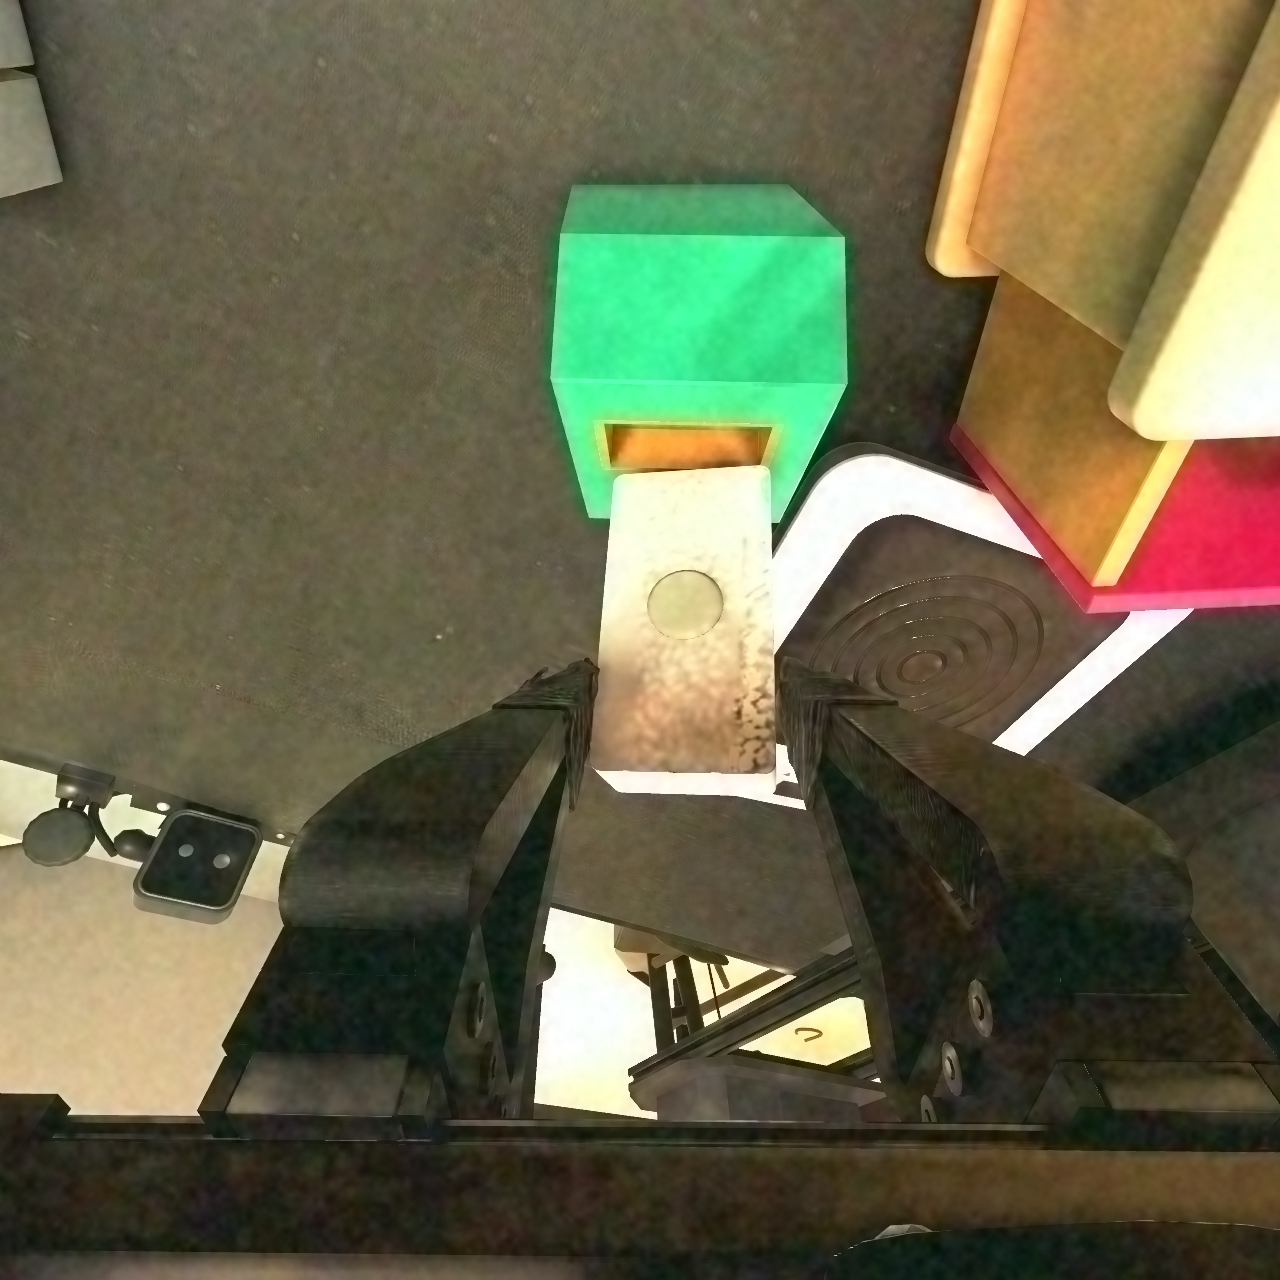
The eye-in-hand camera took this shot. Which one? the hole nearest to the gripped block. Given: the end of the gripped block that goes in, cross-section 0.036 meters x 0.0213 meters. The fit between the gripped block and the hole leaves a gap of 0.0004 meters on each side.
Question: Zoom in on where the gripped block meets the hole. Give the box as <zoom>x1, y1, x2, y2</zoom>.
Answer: <zoom>410, 270, 1060, 920</zoom>
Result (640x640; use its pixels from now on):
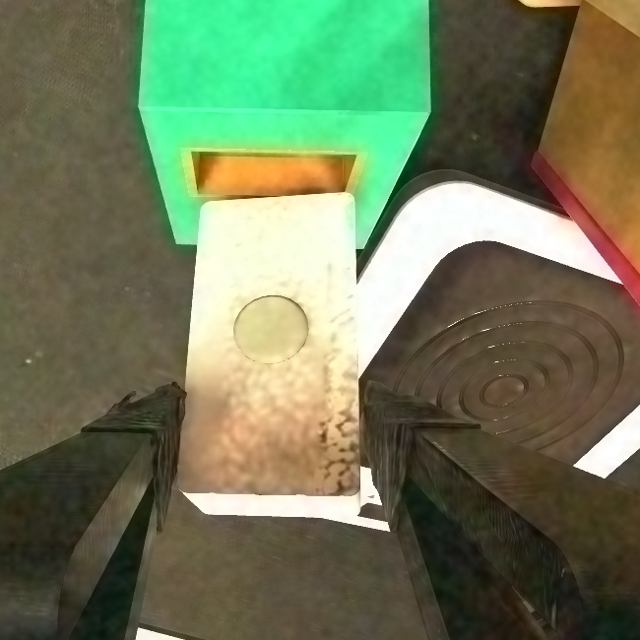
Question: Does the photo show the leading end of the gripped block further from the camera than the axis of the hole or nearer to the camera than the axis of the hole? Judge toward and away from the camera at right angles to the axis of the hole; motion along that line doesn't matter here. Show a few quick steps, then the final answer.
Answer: Leading end at [281, 222], hole at [271, 175]
Gap along the axis ≈ 8.1 mm
Pushed straight in, it lands at [281, 191]
Its miss has a component of 16.1 px further from the camera
Scale that way ≈ 1.84 px/mm
Offset = 16.1 / 1.84 = 8.8 mm
So: Further
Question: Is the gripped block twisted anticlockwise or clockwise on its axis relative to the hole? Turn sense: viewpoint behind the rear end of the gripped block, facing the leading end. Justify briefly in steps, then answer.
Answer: Across its leading end, its midline runs from [211, 226] to [353, 218]
Matched to the hole, that would run from [210, 219] to [353, 225]
So it's rolled about 9° anticlockwise
So: Anticlockwise
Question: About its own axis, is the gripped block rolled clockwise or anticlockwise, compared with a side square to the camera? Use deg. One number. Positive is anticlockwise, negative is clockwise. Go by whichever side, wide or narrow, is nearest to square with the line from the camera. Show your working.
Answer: Across its leading end, its midline runs from [211, 226] to [353, 218]
Square to the camera, that would run from [210, 221] to [353, 224]
So it's rolled about 7° anticlockwise
So: 7
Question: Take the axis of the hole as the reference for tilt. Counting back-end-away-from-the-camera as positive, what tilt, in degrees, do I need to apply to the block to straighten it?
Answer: 12 degrees
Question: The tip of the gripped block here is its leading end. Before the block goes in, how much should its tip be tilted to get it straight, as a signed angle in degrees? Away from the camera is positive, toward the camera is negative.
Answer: -12°
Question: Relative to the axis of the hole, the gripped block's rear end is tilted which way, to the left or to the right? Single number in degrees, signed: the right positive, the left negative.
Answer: -1
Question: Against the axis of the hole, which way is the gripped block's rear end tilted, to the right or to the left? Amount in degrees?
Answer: Left, 1°
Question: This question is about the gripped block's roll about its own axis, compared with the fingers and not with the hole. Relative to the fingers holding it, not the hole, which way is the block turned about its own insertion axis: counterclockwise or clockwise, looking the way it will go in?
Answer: Counterclockwise
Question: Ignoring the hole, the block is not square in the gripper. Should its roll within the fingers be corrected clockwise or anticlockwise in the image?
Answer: Clockwise
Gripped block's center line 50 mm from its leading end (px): [274, 413]
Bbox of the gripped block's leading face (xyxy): [202, 191, 354, 249]
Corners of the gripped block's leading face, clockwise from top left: [202, 200], [353, 191], [354, 243], [219, 249]
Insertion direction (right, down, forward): [0.04, -0.98, 0.18]
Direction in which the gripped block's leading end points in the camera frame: [0.06, -0.92, 0.39]
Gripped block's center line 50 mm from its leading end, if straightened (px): [276, 424]
